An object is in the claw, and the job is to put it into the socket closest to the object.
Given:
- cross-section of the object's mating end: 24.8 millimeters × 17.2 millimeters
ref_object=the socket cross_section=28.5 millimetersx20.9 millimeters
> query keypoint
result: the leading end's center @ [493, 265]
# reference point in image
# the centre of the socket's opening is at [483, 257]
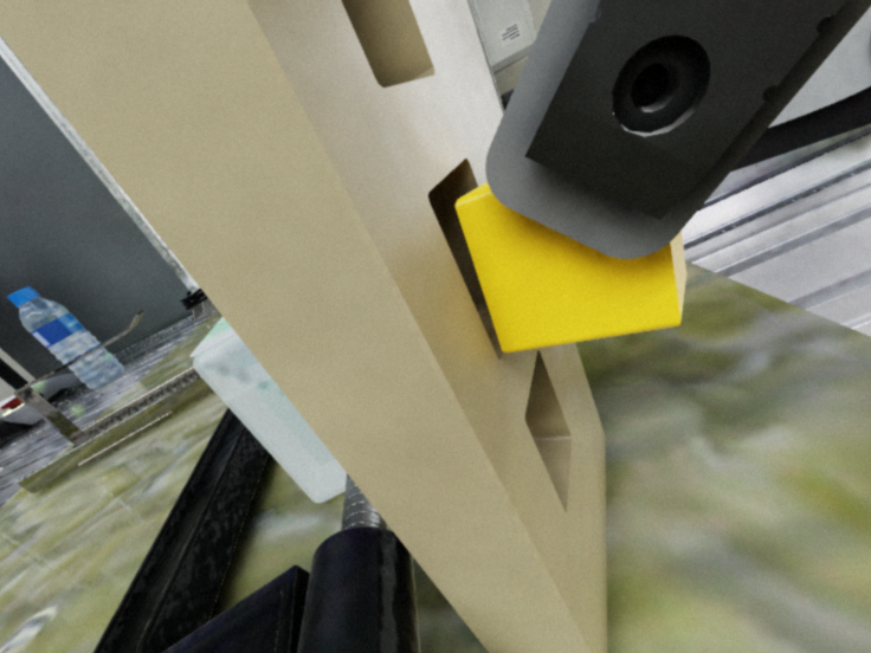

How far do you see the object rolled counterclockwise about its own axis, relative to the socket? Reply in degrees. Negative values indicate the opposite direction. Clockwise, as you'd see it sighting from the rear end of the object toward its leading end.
-7.7
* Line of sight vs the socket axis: 70.2°
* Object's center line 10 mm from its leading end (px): [555, 249]
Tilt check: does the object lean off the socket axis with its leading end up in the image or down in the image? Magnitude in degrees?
1.2° up
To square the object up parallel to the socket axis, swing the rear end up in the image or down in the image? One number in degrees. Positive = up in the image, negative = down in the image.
1.2
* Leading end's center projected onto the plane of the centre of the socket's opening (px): [486, 267]
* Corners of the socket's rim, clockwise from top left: [426, 194], [467, 156], [519, 298], [500, 363]
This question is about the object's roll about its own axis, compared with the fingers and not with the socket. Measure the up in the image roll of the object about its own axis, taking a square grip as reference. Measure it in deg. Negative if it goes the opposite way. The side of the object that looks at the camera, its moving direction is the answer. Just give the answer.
5.0
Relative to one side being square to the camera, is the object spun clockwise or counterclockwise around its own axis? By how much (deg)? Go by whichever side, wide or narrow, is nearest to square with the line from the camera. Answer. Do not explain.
14.3° counterclockwise
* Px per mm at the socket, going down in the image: 6.1
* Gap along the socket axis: 1.3 mm
